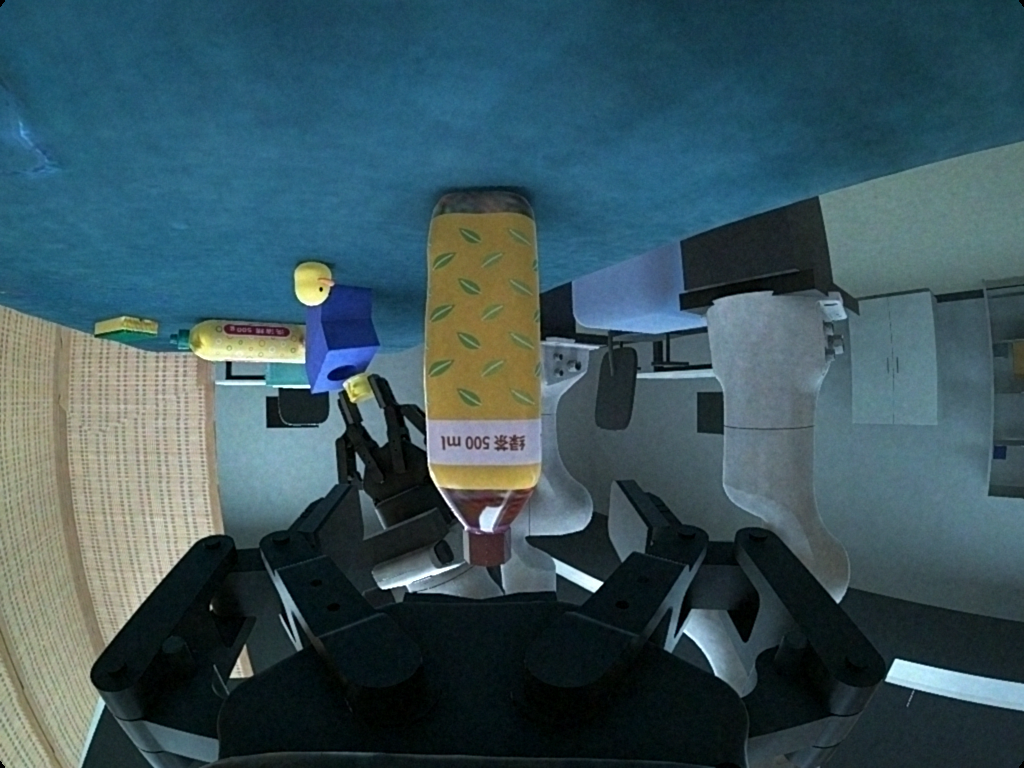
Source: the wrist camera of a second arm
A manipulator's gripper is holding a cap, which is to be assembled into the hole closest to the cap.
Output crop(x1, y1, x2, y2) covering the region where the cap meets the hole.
crop(300, 310, 400, 410)
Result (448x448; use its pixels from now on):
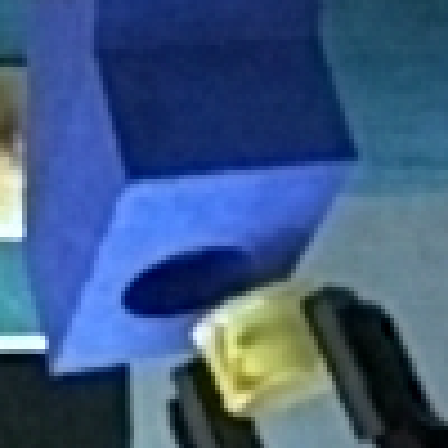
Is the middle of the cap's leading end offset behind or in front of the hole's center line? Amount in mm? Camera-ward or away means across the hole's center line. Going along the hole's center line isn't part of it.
Can't tell exactly from this view: probably between 0.0 mm and 11.0 mm behind. A closer look or another angle would help.
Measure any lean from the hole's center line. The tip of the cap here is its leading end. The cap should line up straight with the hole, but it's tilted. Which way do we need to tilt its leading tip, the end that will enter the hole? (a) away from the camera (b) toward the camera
a
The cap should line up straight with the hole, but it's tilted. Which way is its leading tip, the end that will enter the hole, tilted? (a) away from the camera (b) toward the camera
b
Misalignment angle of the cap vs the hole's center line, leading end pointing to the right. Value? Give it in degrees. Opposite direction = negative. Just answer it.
-4
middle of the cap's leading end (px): [256, 308]
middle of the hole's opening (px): [188, 283]
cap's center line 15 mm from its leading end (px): [278, 364]
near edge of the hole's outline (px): [178, 252]
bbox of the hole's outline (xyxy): [120, 246, 256, 318]
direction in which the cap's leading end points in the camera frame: [-0.43, -0.89, 0.12]
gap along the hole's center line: 9.1 mm
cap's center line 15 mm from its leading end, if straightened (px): [273, 363]
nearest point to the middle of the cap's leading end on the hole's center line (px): [198, 316]
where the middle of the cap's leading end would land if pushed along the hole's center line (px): [246, 275]
